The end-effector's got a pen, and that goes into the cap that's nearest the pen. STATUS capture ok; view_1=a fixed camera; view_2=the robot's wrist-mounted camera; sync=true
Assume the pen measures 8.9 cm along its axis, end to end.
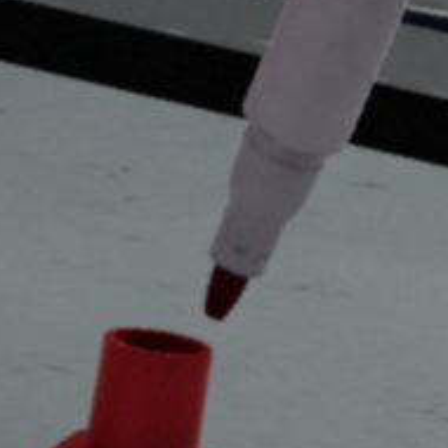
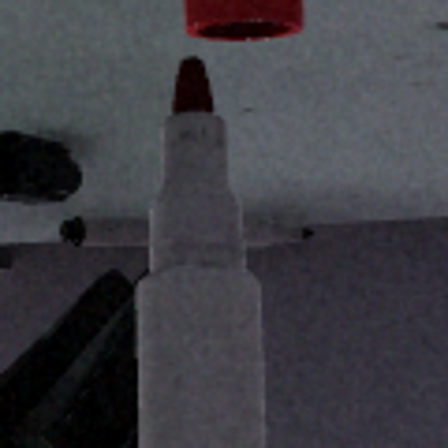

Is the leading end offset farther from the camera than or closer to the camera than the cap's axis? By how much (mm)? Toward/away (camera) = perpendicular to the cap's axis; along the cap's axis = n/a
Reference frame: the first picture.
farther, 2 mm

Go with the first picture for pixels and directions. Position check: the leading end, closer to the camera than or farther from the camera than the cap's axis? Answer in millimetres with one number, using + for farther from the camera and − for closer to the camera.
2

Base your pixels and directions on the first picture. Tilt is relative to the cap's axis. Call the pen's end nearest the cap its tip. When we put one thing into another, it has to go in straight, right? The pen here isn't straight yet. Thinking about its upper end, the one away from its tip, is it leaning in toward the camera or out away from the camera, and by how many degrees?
In toward the camera, 11 degrees.

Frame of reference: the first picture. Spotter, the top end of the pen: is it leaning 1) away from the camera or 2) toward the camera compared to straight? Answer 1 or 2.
2

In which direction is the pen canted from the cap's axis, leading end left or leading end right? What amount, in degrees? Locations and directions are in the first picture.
left, 13 deg

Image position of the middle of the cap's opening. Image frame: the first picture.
(158, 341)

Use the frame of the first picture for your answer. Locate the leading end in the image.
(213, 316)

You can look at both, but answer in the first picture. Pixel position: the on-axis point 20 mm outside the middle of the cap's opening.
(196, 106)

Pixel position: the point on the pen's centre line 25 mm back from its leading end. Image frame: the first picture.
(324, 55)

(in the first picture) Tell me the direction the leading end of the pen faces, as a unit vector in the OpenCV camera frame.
[-0.36, 0.84, 0.41]

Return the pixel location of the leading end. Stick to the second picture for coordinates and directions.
(191, 60)

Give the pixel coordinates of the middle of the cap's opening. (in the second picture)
(244, 30)

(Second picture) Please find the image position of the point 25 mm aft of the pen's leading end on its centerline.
(201, 373)

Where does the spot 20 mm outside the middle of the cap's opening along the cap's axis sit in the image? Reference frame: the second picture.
(254, 291)

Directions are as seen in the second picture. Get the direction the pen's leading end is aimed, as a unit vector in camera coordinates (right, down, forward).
[-0.05, -0.96, 0.27]

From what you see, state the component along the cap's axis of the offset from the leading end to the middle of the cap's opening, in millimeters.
2 mm

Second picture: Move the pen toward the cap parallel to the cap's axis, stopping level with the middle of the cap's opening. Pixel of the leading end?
(190, 28)

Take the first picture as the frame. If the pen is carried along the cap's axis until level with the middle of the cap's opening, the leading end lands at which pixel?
(208, 344)
